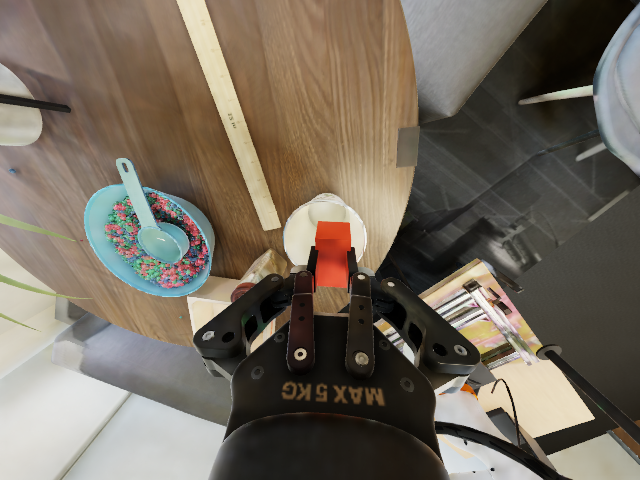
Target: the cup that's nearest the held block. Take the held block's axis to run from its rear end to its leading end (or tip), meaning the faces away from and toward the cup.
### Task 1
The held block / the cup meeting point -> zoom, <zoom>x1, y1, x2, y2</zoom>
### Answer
<zoom>230, 160, 420, 350</zoom>
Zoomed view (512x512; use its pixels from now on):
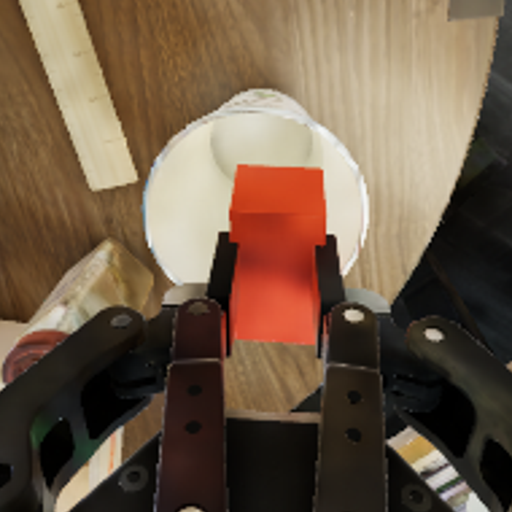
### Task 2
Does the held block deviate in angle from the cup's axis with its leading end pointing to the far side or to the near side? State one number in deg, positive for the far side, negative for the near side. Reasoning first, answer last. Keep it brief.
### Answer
If it were straight, the held block would be seen about 26° from end-on
It's seen about 37° from end-on
Its rear end leans 37 - 26 = 11° to the far side, so its leading end points to the near side
=> -11
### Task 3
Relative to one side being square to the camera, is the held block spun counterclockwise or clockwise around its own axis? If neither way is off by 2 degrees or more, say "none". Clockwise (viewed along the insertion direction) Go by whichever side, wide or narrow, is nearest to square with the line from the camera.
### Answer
none
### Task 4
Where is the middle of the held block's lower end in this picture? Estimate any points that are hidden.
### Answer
[278, 231]
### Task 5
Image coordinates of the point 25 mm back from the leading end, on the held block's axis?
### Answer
[277, 276]
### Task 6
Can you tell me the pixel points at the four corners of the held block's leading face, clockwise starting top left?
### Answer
[236, 163], [323, 165], [314, 290], [240, 287]
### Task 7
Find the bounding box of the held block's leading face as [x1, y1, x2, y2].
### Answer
[236, 163, 323, 290]
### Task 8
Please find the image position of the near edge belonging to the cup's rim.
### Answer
[257, 112]
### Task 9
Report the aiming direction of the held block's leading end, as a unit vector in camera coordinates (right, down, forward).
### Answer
[0.07, -0.57, 0.82]
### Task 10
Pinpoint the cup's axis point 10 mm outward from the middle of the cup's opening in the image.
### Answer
[253, 230]
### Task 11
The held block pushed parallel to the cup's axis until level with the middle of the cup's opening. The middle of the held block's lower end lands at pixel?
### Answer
[278, 221]
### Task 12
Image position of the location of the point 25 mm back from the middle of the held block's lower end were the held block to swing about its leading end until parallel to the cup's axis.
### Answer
[278, 264]
